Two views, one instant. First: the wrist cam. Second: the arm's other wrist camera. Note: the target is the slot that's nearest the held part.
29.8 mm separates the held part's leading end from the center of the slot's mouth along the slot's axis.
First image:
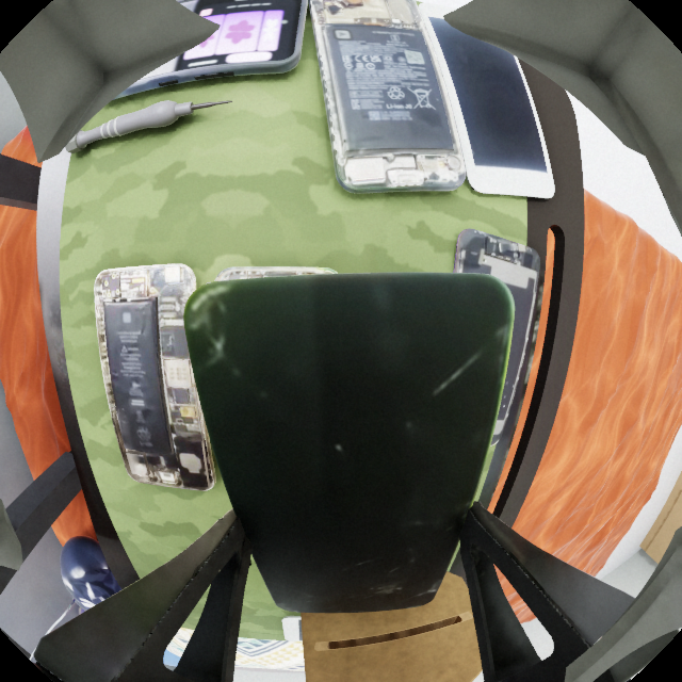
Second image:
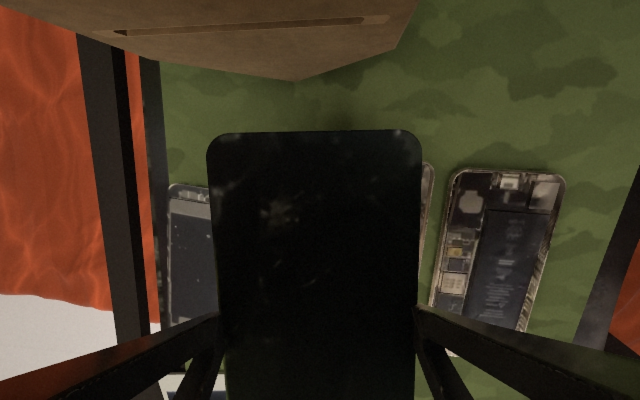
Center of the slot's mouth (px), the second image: (234,27)
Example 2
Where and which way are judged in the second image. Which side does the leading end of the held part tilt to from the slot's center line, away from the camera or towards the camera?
Away
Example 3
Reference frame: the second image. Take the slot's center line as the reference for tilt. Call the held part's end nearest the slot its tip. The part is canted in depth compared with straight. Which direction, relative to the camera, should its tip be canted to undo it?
Toward the camera
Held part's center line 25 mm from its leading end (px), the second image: (315,203)
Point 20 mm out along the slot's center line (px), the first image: (401,621)
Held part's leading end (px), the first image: (355,610)
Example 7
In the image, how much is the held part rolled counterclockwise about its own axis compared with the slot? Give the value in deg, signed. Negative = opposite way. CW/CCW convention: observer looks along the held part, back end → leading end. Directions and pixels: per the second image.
-7
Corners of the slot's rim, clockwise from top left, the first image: (327,642), (459,614), (463,621), (328,649)
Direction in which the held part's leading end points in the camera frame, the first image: [0.03, 0.95, 0.31]
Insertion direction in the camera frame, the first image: [0.02, 0.98, 0.21]
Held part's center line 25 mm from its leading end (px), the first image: (355,591)
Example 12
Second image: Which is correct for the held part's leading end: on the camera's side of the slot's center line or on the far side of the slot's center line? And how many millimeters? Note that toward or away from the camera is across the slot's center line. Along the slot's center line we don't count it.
0.8 mm to the far side
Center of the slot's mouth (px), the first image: (397,635)
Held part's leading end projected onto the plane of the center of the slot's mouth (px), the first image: (354,632)
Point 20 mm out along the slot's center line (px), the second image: (239,99)
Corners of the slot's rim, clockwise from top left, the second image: (110,30), (363,16), (362,24), (124,36)
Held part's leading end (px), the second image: (313,130)
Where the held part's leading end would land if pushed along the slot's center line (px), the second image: (312,32)
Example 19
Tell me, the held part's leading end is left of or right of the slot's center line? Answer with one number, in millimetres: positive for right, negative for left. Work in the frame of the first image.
-23.5
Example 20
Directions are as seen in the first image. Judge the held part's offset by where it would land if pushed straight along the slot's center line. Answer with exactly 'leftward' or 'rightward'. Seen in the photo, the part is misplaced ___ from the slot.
leftward
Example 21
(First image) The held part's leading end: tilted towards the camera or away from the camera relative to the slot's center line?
Away
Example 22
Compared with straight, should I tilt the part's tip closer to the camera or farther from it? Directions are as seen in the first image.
Closer to the camera.
